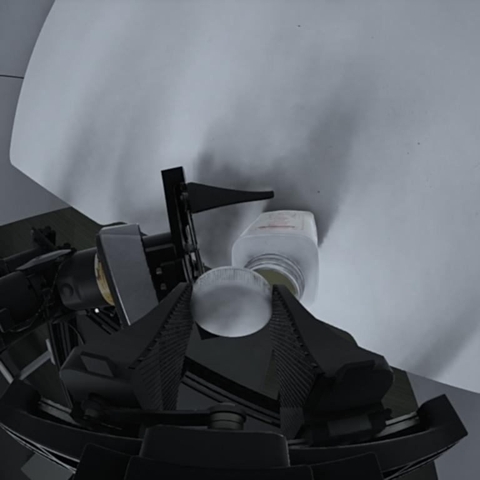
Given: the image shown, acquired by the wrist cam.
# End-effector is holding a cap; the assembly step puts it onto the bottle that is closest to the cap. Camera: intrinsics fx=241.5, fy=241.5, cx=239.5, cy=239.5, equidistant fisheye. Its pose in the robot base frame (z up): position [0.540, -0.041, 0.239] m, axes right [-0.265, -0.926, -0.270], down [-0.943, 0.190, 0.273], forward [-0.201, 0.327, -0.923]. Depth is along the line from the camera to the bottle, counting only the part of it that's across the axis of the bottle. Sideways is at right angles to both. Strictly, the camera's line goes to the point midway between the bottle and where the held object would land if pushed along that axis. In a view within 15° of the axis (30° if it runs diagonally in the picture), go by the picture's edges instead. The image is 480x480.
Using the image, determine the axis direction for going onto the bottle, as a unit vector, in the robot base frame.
[0.00, 0.00, -1.00]
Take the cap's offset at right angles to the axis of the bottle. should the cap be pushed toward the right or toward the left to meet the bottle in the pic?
toward the right
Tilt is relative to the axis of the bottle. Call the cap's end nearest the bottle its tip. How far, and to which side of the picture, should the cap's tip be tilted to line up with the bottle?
19° to the right
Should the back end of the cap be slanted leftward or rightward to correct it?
It should be slanted leftward.
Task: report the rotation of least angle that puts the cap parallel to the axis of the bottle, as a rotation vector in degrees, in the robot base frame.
[-10, 19, 0]
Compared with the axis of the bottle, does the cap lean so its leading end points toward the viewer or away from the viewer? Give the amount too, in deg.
toward, 9 deg
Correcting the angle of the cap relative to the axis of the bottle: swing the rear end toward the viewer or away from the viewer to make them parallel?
toward
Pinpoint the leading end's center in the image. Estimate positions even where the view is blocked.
[231, 297]
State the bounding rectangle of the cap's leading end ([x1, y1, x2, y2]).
[192, 265, 271, 321]
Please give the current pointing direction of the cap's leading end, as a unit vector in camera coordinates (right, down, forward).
[0.00, -0.52, 0.85]
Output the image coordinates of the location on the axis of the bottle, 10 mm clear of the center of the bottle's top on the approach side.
[264, 305]
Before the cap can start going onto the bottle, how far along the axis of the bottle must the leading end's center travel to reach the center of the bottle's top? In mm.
16 mm
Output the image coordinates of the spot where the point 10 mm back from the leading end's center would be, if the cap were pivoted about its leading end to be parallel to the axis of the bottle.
[225, 307]
